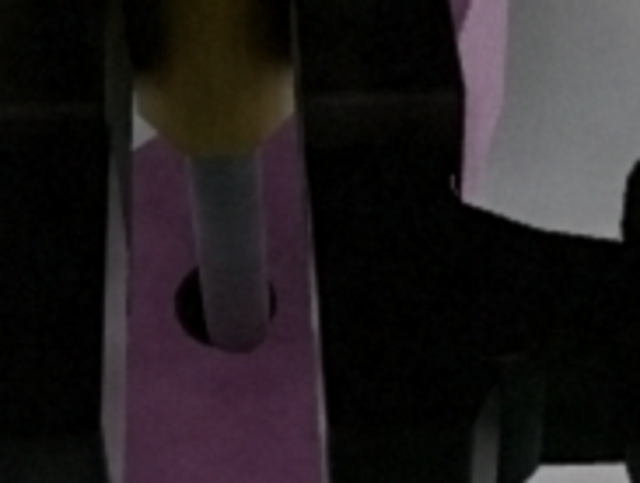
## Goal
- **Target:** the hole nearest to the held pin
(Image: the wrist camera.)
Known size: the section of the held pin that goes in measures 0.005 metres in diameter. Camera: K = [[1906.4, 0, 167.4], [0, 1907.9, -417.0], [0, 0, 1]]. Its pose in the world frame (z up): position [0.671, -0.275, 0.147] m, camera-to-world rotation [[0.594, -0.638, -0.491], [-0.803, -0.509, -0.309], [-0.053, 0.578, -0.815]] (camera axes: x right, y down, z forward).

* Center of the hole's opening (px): (225, 302)
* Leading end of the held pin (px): (238, 329)
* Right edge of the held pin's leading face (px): (270, 326)
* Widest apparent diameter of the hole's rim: 88 px
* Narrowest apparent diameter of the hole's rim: 77 px
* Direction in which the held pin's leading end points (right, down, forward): [0.06, 0.68, 0.73]
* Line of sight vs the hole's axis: 34°
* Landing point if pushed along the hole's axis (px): (239, 340)

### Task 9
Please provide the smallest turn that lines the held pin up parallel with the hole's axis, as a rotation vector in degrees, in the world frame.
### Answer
[-8, 9, 1]

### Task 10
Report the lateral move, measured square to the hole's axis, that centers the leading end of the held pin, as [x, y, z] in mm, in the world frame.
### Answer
[-0.8, 0.9, -3.4]

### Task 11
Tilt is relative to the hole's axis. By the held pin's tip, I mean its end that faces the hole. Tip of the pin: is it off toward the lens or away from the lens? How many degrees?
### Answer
Away from the lens, 12°

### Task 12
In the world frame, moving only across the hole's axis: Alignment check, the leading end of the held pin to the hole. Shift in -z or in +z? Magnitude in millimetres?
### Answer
-z, 3.4 mm

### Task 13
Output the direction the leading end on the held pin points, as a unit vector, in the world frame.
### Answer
[-0.75, -0.62, -0.20]

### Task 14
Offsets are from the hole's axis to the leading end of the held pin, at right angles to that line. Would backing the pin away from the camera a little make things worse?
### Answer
No

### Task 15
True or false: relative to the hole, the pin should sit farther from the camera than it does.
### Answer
True
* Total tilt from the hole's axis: 12°
